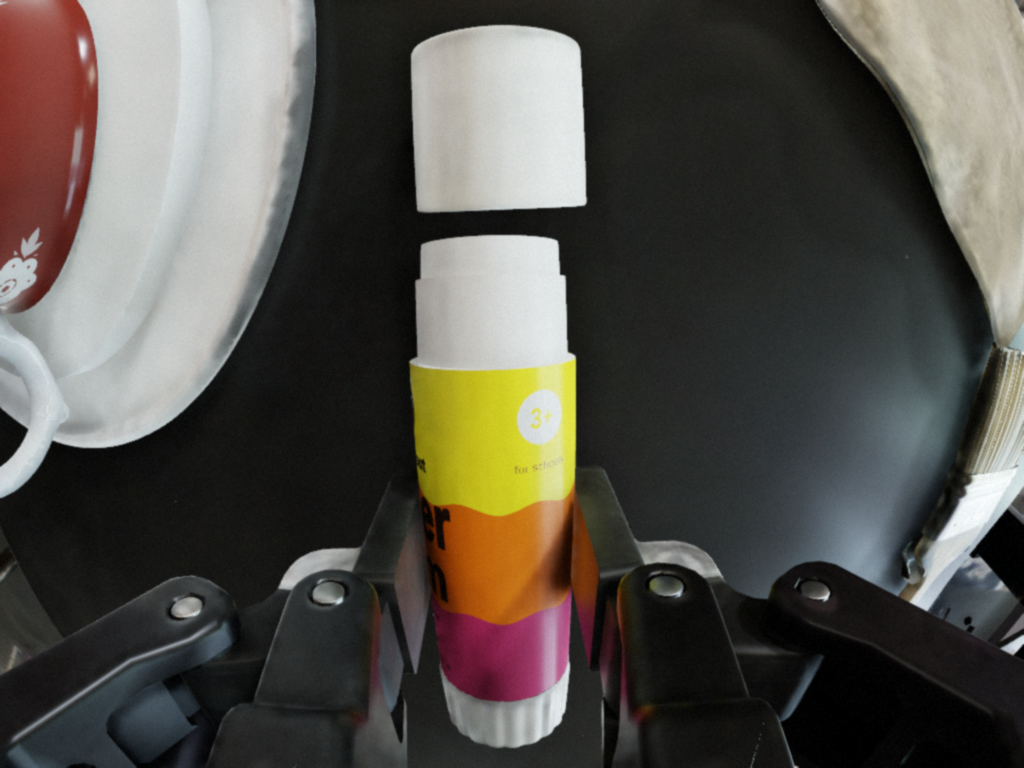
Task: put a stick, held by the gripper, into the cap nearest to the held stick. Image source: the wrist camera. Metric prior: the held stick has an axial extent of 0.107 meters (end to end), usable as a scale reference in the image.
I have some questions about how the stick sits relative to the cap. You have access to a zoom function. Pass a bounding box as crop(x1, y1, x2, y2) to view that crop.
crop(130, 80, 690, 640)
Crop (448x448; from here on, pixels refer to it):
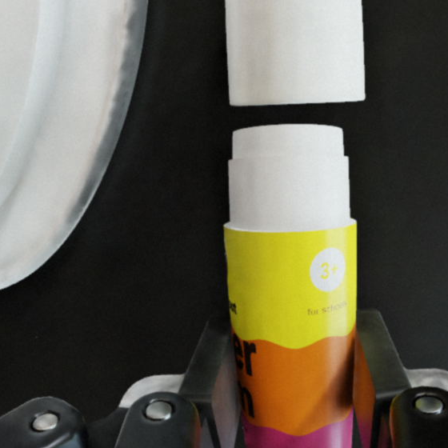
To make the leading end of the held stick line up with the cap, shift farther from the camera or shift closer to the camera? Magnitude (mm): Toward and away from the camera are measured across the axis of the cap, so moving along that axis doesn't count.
Can't tell exactly from this view: somewhere between 1.0 mm closer and 23.0 mm farther. I'd look again from closer, or from another side.
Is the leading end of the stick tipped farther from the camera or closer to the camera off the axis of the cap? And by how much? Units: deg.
Farther, 13 degrees
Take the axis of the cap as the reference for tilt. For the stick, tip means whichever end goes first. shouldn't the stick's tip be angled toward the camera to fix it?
yes
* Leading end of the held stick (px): x=287, y=129
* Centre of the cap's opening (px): x=297, y=100
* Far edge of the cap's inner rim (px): x=296, y=98
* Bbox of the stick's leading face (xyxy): [232, 121, 342, 134]
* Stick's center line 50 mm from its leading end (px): x=294, y=343
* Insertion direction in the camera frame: [-0.04, -0.91, -0.40]
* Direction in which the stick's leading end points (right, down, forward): [-0.02, -0.98, -0.19]
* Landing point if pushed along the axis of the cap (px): x=286, y=101
